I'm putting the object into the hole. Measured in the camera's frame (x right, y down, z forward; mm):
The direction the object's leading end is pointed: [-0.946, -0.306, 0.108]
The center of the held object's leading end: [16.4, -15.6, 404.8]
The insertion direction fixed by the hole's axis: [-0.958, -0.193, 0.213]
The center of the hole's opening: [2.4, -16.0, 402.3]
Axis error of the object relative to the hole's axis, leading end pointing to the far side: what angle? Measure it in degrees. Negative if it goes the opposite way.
-5.8
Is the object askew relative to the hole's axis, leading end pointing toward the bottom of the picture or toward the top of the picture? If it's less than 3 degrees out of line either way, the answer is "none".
up
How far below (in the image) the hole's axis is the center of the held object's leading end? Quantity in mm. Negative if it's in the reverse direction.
-2.2
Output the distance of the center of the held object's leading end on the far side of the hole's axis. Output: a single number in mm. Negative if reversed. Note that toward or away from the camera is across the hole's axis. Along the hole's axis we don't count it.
5.6
